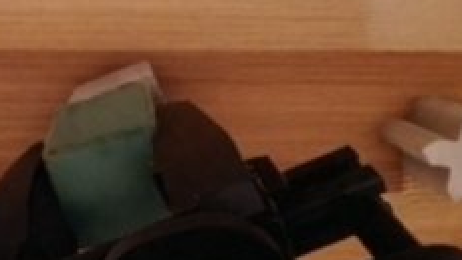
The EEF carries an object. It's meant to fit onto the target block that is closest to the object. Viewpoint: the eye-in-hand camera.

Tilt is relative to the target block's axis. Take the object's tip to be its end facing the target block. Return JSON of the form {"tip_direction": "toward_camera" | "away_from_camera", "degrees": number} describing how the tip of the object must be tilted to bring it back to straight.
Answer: {"tip_direction": "away_from_camera", "degrees": 9}

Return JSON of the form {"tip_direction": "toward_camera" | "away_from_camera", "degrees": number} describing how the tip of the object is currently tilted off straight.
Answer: {"tip_direction": "toward_camera", "degrees": 9}

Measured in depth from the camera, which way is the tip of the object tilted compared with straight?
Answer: Toward the camera

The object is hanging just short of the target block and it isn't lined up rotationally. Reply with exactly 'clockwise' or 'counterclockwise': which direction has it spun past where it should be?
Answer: clockwise

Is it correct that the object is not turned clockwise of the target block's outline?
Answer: No

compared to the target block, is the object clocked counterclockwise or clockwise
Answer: clockwise

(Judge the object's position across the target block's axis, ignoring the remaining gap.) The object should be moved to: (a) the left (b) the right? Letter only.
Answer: b

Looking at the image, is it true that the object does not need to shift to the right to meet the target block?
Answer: No

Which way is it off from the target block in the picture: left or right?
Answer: Left

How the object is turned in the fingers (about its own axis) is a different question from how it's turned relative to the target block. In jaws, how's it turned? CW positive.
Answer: +8°
